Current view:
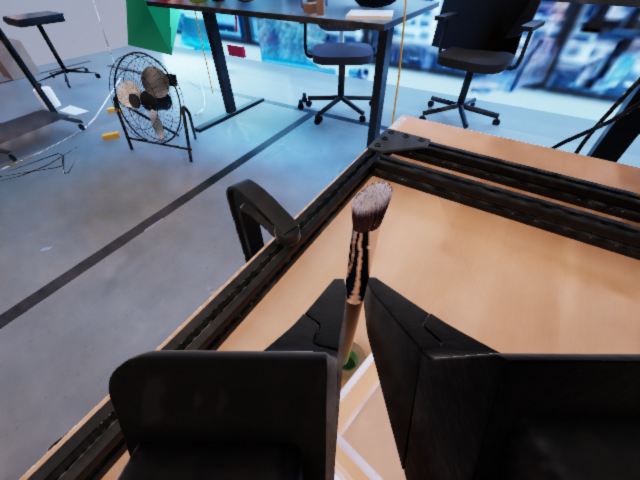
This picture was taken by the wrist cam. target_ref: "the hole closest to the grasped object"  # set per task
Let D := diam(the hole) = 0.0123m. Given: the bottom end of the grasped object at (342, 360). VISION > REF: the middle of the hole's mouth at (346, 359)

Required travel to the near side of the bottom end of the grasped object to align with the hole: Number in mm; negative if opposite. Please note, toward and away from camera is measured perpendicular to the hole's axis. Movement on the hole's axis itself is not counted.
-1.9
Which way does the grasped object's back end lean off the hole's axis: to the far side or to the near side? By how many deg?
near side, 6 degrees
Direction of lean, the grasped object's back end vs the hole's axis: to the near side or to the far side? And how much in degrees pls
near side, 6 degrees
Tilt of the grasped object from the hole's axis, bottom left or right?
left
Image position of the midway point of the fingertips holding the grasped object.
(354, 292)
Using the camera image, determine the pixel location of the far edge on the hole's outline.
(347, 349)
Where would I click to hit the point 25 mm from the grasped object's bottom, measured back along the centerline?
(344, 347)
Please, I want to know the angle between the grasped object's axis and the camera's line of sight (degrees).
16 degrees
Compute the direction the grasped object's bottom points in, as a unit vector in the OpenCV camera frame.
[0.00, 0.62, 0.78]
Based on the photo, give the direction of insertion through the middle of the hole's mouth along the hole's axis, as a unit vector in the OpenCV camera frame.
[0.02, 0.70, 0.72]
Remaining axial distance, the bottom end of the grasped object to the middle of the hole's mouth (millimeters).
1.8 mm
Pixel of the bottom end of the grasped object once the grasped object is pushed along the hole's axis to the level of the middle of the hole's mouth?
(342, 361)
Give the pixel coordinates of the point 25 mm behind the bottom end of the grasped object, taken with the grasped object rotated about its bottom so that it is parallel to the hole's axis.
(344, 342)
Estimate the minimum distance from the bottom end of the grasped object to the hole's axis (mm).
3.3 mm
